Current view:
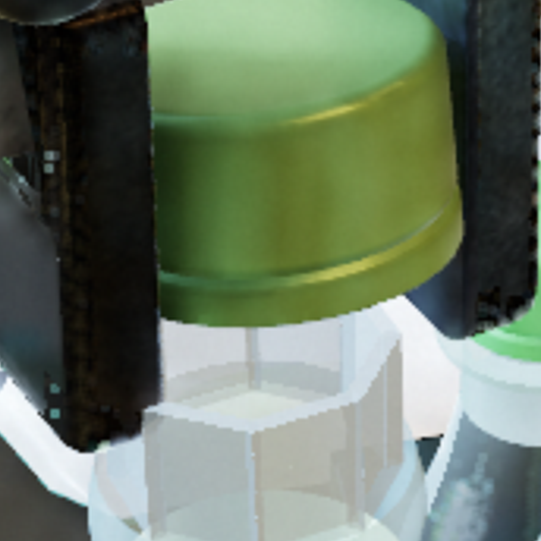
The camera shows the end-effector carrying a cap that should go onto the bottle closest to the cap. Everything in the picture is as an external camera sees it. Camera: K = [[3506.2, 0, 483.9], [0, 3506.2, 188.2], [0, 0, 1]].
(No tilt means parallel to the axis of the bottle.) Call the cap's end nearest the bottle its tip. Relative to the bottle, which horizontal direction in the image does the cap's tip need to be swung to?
Left

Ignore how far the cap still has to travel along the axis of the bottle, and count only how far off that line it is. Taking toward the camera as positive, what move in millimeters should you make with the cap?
4.0 mm

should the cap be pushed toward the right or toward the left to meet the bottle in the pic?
toward the left

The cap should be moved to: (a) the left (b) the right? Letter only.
a

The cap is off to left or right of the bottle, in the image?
Right

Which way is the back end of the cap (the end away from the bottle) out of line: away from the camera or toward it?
Away from the camera

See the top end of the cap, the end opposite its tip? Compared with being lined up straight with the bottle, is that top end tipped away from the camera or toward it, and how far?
Away from the camera, 10 degrees.

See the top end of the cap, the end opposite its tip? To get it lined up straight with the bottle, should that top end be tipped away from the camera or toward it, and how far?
Toward the camera, 10 degrees.
